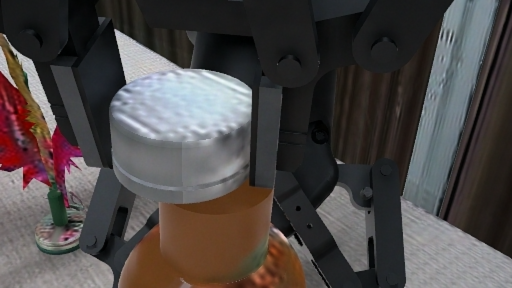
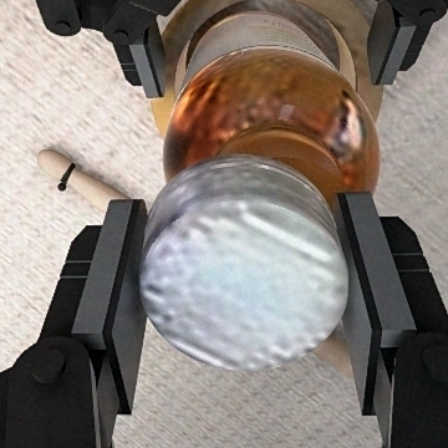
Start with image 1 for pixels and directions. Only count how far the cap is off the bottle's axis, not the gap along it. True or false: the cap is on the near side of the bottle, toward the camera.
False
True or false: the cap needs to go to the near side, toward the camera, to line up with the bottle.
True
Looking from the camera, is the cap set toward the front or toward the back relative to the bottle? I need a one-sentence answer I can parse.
It is set toward the back.
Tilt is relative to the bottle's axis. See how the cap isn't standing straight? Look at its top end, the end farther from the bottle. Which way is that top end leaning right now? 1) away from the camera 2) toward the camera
2
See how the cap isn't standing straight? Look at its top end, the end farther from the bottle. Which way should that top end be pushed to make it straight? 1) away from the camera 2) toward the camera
1
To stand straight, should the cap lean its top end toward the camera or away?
away
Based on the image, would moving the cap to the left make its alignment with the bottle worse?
Yes
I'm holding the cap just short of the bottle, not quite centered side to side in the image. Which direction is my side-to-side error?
Leftward.
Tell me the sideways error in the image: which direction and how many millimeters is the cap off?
Left, 8.7 mm
